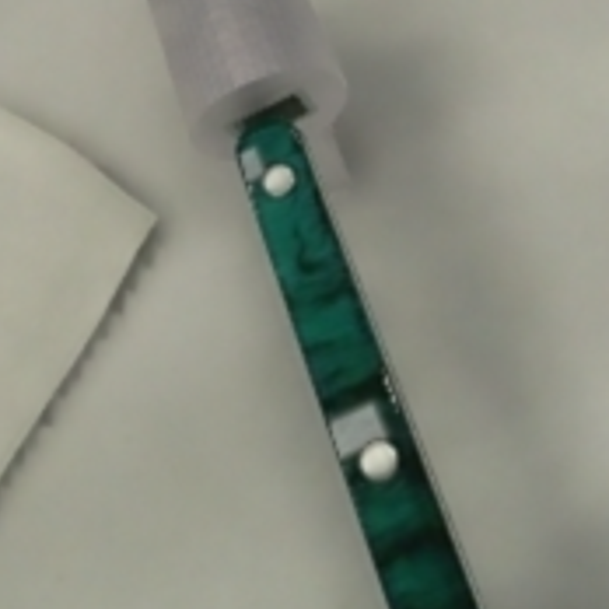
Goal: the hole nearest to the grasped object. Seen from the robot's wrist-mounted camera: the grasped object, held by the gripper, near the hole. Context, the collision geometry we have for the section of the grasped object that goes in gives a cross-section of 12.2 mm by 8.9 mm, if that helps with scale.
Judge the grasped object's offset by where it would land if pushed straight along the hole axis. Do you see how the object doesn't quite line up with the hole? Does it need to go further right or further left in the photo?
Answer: It needs to go further right.

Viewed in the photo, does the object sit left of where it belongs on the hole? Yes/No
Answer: Yes

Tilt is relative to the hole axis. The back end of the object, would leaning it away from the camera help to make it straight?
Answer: No

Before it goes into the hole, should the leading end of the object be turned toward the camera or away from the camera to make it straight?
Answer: away

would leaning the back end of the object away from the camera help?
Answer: no
